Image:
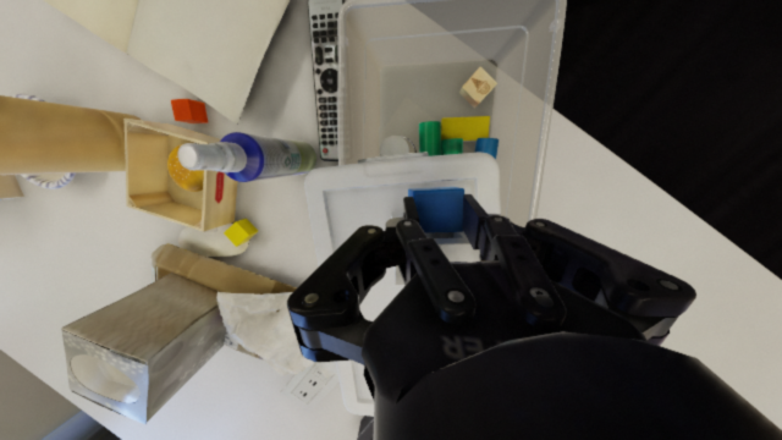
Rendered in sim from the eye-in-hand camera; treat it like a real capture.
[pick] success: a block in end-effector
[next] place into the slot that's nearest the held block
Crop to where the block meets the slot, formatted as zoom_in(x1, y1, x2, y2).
zoom_in(370, 140, 500, 270)
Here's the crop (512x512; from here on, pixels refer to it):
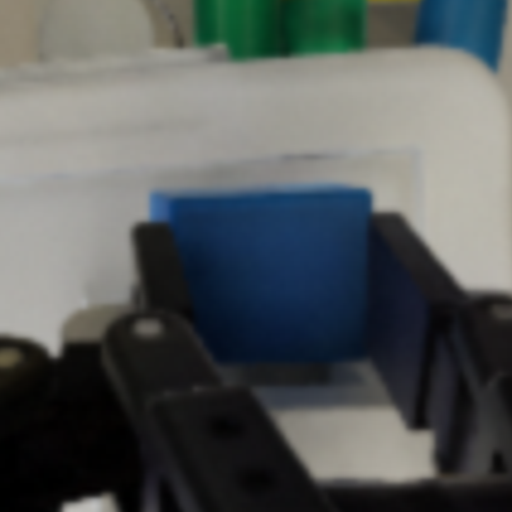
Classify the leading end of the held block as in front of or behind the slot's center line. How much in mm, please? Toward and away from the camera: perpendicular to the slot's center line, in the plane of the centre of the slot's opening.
Can't tell exactly from this view: somewhere between 6 mm in front and 7 mm behind. A closer look or another angle would help.
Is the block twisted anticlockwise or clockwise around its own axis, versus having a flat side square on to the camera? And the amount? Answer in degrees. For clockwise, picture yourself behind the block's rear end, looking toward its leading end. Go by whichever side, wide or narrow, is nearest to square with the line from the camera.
Anticlockwise, 11°
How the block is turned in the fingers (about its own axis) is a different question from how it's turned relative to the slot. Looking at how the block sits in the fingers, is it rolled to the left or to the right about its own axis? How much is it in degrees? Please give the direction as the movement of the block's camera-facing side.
Right, 1°
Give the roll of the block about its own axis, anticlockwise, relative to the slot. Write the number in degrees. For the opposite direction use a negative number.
0
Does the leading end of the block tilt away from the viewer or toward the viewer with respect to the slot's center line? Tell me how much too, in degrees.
Toward, 1°
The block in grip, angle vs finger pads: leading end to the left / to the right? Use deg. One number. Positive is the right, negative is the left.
0
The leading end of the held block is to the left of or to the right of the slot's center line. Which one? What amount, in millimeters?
0 mm
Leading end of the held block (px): (255, 354)
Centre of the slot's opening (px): (252, 371)
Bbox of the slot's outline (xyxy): [143, 356, 368, 388]
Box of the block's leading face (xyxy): [150, 339, 368, 369]
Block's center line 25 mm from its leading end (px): (256, 216)
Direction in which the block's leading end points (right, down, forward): [0.03, 0.98, 0.21]
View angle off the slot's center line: 73°
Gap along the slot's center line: 3 mm
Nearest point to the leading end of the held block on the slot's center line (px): (252, 356)
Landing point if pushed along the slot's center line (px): (254, 368)
